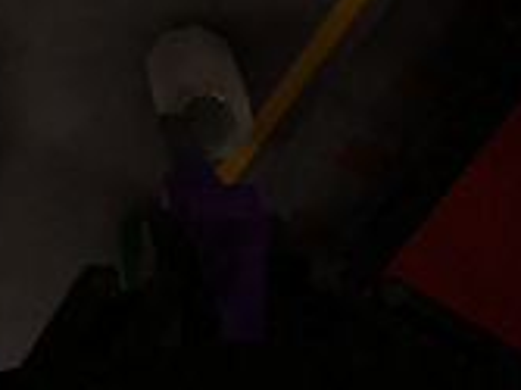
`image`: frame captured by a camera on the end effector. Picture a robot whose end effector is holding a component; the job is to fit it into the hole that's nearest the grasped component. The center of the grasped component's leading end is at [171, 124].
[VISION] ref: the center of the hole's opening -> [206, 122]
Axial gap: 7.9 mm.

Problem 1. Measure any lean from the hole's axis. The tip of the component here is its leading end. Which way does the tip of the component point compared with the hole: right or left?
Left
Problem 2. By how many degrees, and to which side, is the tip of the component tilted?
2.7° to the left
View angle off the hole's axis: 38.1°
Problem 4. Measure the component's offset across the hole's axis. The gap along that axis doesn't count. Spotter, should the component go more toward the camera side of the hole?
No
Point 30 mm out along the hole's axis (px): [233, 213]
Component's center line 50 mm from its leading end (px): [218, 272]
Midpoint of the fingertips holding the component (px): [209, 262]
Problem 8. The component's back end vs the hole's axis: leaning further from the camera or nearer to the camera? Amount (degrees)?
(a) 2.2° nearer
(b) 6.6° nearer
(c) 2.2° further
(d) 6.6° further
b
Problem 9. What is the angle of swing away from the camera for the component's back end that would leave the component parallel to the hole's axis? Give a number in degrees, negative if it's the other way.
6.6
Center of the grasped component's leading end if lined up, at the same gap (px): [213, 144]
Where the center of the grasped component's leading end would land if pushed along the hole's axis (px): [166, 102]
